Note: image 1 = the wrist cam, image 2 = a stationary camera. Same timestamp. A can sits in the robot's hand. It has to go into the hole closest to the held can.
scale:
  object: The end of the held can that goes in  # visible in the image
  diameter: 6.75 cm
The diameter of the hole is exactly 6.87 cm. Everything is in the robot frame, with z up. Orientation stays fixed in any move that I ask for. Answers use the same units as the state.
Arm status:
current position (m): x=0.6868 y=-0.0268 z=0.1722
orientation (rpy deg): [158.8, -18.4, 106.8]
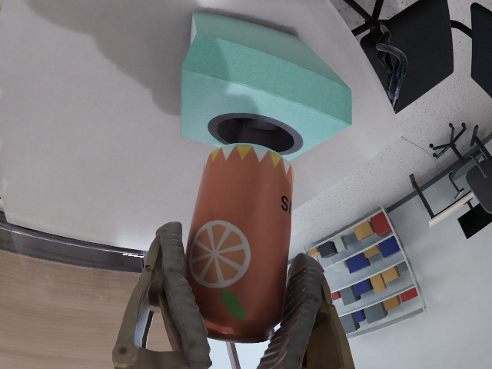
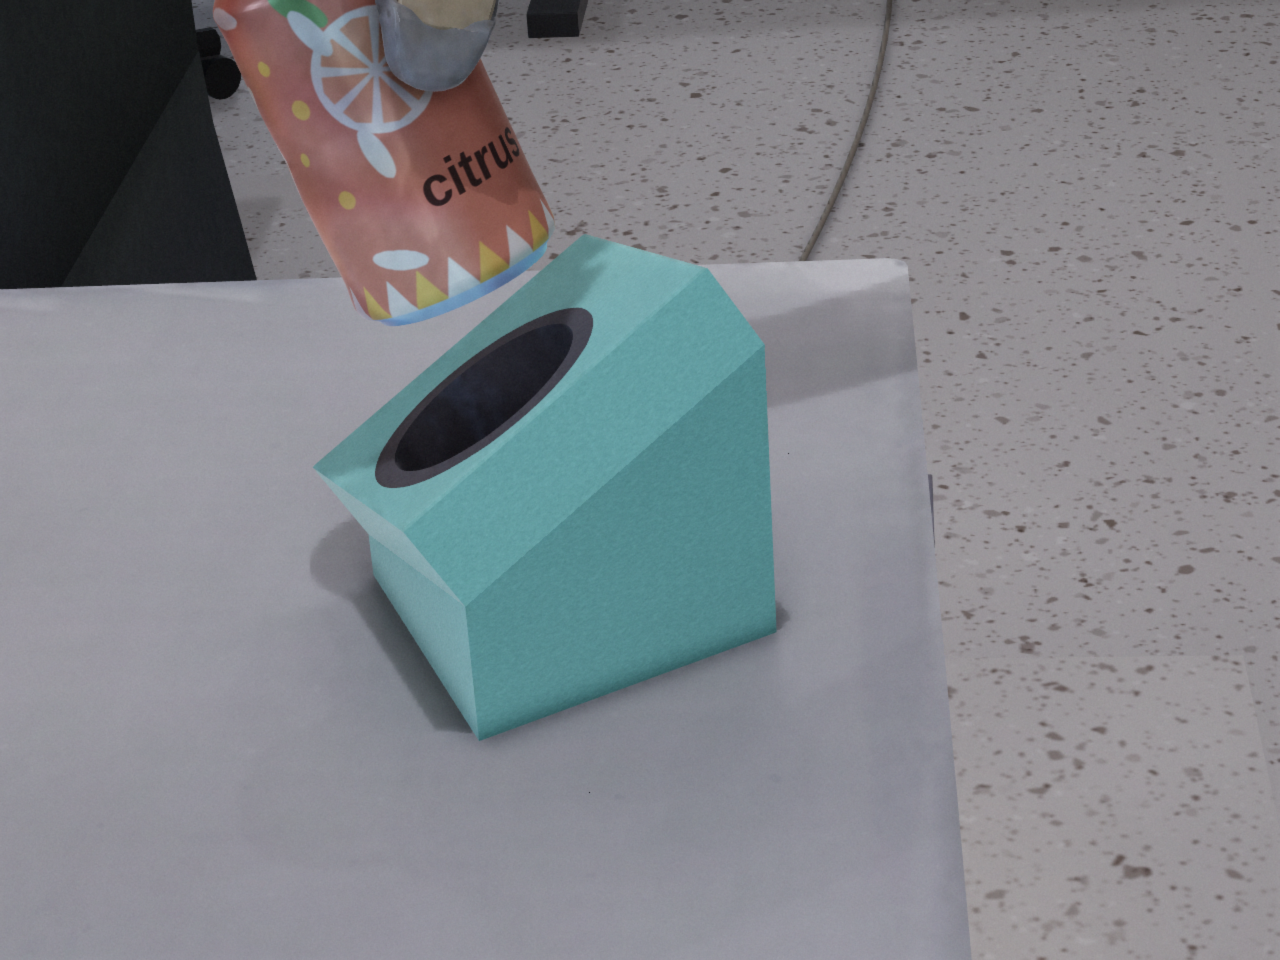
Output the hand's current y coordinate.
-0.0268
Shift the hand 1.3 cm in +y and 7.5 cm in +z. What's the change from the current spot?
x=0.0000 y=0.0130 z=0.0750
